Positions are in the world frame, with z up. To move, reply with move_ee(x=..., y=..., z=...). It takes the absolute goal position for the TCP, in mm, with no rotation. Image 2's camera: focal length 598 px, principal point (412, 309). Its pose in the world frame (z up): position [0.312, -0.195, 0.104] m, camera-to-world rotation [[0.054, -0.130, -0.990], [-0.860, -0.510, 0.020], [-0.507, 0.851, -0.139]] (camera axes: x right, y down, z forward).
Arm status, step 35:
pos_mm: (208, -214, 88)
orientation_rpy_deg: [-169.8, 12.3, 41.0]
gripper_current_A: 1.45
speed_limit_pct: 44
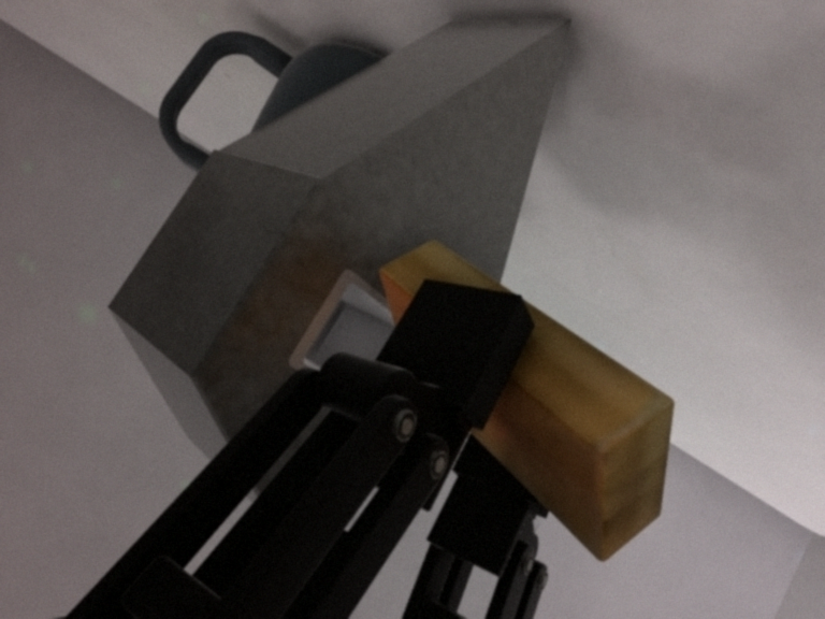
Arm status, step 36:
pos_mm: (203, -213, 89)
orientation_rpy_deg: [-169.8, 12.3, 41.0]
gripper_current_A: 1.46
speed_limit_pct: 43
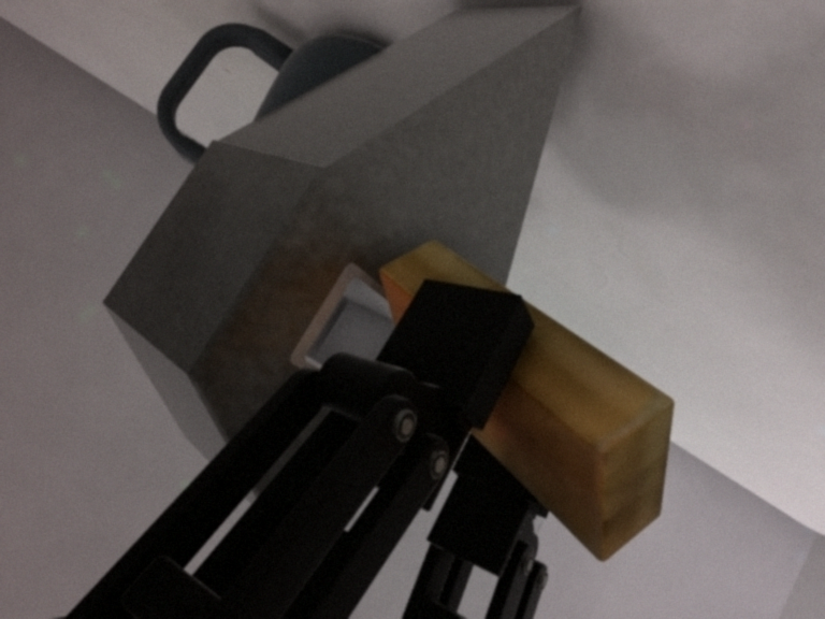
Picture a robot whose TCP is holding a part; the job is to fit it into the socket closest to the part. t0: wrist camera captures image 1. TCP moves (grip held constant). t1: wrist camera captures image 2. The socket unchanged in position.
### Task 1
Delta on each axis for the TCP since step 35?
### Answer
(-5, 1, 1)
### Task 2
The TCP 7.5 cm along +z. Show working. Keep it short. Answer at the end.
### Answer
Now at (203, -213, 89)
Move by (0, 0, 75)
x: 203 + 0 = 203
y: -213 + 0 = -213
z: 89 + 75 = 164
Final answer: move_ee(x=203, y=-213, z=164)
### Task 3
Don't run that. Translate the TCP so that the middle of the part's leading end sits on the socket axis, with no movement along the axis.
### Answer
move_ee(x=202, y=-214, z=101)
